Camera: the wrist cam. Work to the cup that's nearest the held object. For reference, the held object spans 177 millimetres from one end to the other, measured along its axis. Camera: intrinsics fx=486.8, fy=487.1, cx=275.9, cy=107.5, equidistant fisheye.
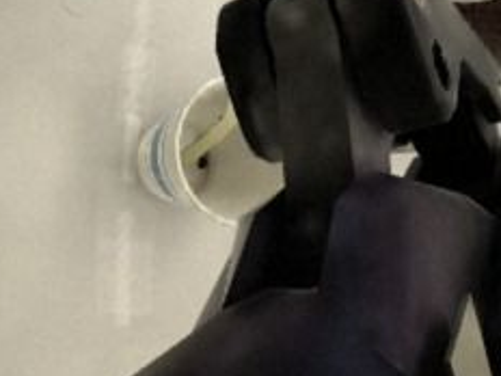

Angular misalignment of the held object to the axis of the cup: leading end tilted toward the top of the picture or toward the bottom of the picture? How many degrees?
Hard to tell from this view: probably between 34° up and 9° down. I'd look again from closer, or from another side.
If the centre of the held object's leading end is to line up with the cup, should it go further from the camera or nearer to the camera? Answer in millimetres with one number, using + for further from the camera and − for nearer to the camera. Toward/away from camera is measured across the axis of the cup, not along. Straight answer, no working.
0.8
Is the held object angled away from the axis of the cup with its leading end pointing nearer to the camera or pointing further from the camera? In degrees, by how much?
Can't tell exactly from this view: probably between 8° nearer and 35° further. A closer look or another angle would help.
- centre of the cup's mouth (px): x=246, y=149
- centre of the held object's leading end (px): x=246, y=147
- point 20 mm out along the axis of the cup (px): x=265, y=146
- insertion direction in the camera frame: [-0.56, 0.15, 0.81]
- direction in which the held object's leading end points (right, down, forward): [-0.56, 0.10, 0.82]
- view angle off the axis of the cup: 31°
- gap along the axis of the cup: 1.2 mm
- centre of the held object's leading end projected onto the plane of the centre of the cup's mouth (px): x=244, y=148
